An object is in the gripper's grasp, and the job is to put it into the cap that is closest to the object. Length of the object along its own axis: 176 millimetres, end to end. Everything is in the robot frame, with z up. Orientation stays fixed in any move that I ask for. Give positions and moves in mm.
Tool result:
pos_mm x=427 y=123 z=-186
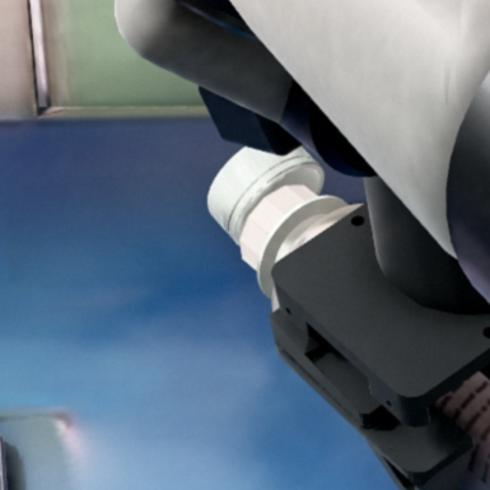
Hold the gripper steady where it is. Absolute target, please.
x=427 y=123 z=-186
